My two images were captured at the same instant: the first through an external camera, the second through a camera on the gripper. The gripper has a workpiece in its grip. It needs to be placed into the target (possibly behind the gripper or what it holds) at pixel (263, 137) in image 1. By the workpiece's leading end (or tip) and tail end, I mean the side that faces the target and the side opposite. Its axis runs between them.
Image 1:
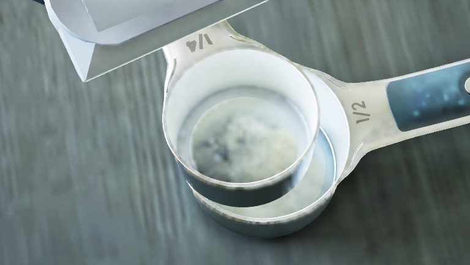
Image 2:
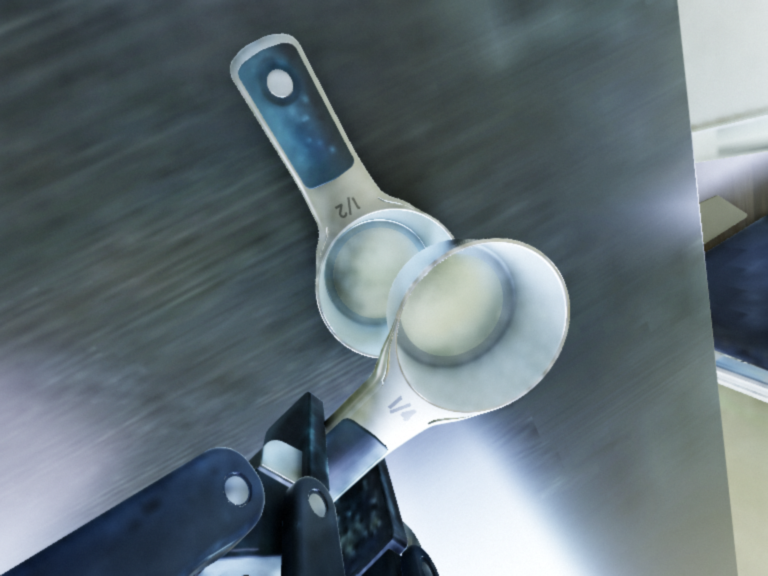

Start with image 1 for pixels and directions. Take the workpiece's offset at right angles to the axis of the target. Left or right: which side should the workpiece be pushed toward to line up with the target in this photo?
right
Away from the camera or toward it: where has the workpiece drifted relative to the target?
Toward it
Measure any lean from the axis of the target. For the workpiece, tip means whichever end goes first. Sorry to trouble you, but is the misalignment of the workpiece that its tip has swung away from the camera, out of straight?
No
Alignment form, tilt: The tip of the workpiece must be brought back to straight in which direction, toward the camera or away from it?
The tip must be brought back 4° away from the camera.
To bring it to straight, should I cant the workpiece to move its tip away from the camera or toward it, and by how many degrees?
Tip away from the camera, 4°
